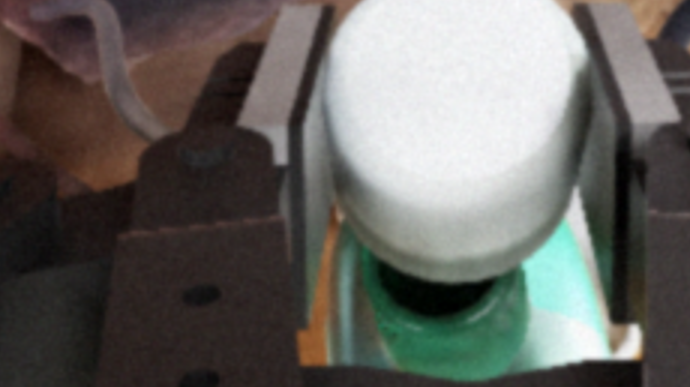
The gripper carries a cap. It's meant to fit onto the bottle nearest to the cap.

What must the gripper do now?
Swing the cap's back end 5.1° to the left and 6.6° further from the camera, pivoting on its leading end. Move the cap 5 mm to the left. Then push it straight on.
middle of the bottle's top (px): (439, 251)
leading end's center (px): (455, 156)
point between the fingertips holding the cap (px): (456, 96)
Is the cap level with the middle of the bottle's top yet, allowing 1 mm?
no
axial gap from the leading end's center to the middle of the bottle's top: 23 mm
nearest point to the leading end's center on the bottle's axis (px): (419, 172)
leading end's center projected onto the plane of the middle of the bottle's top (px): (471, 236)
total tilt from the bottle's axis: 8.4°
